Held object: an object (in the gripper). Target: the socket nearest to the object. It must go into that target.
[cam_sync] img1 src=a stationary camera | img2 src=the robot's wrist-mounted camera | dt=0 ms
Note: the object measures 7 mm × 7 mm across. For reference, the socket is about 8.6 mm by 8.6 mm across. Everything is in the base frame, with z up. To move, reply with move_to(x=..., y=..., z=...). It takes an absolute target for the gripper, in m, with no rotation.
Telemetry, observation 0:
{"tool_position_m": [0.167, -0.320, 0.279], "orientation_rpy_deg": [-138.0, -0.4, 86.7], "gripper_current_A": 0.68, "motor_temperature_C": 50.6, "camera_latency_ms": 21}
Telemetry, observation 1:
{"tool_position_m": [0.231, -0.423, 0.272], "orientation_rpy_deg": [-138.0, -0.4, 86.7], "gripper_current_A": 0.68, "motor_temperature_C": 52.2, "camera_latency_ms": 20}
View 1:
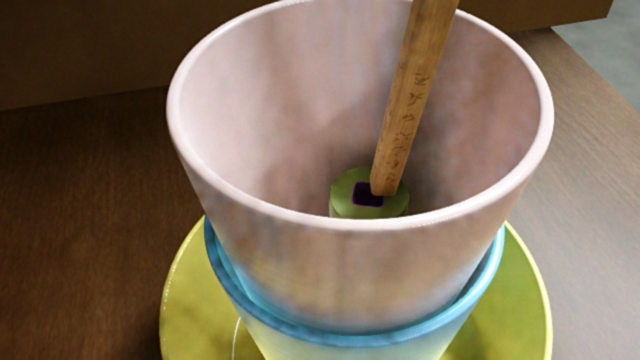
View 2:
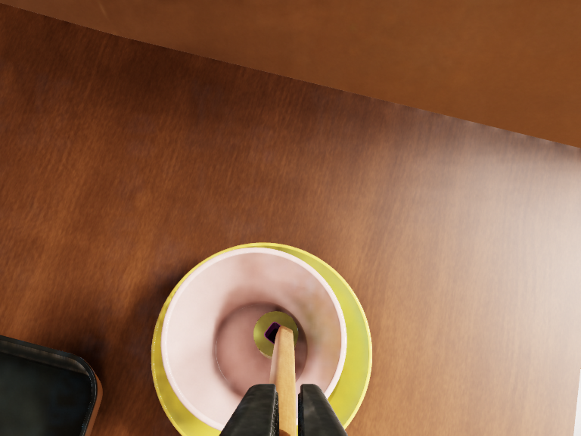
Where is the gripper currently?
[0.231, -0.423, 0.272]
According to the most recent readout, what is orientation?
[-138.0, -0.4, 86.7]
